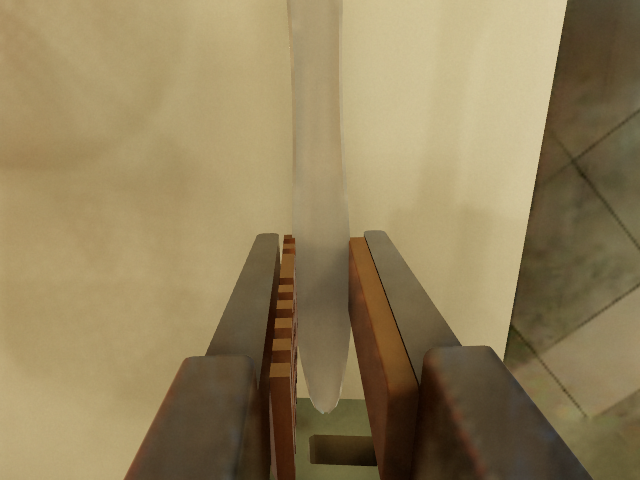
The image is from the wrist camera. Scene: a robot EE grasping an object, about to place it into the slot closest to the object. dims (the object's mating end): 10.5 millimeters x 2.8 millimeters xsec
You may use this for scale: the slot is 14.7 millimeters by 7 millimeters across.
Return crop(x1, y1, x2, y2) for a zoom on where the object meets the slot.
crop(150, 180, 450, 480)
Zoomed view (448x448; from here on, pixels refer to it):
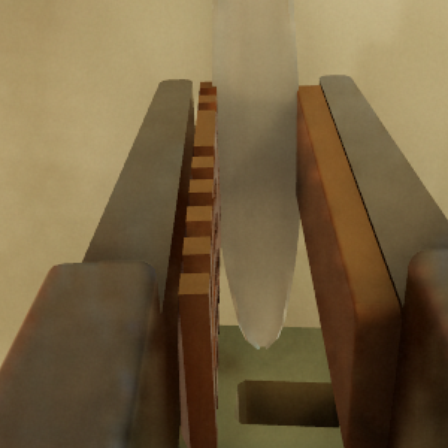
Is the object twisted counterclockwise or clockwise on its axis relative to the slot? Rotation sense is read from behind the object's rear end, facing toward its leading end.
counterclockwise
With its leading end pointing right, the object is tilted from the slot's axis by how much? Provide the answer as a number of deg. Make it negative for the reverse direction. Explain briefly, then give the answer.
Leading end at (261,342)
30 mm back along its center line: (256,145)
If it were straight, that would be at (256,154)
The difference has a component of 0.7 px left
At about 8.11 px/mm, that's 0.7 / 8.11 = 0.1 mm
Its rear end leans asin(0.1 / 30) = 0° that way
=> 0
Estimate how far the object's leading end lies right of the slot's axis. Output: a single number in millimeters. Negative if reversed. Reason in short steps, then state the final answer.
Leading end at (261,342), slot at (289,402)
Gap along the axis ≈ 5.8 mm
Pushed straight in, it lands at (262,373)
Its miss has a component of 26.1 px left
Scale that way ≈ 7.13 px/mm
Offset = 26.1 / 7.13 = 3.7 mm
=> -3.7
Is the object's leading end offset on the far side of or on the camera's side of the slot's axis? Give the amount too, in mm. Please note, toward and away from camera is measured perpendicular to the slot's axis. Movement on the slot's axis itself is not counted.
far side, 4.9 mm
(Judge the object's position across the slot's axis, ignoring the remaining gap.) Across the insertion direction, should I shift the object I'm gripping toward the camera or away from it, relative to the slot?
I should shift it toward the camera.
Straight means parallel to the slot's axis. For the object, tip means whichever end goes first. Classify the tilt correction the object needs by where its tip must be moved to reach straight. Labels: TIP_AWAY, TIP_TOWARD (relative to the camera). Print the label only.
TIP_AWAY
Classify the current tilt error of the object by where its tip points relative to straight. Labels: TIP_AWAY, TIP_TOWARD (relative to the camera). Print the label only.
TIP_TOWARD
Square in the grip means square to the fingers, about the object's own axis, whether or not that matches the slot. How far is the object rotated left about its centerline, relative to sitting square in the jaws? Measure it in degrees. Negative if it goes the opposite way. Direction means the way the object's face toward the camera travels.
-2
